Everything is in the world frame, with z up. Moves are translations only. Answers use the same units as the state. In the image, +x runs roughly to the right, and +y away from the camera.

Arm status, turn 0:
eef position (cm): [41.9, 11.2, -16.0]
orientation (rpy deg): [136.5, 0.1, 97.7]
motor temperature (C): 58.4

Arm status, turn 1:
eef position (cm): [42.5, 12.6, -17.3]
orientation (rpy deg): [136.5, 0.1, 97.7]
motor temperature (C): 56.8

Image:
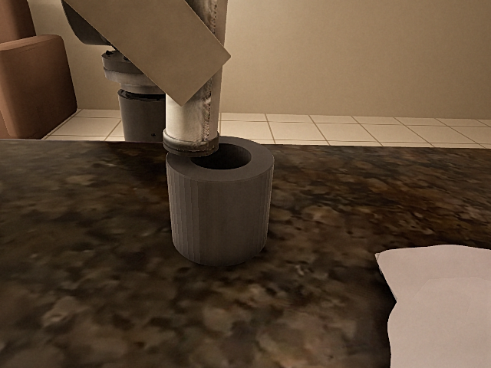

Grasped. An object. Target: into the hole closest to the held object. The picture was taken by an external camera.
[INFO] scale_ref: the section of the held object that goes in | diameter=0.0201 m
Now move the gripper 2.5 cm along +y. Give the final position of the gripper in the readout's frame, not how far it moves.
[42.5, 15.1, -17.3]

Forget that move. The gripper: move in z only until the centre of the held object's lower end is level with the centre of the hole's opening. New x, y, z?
[42.5, 12.6, -17.5]
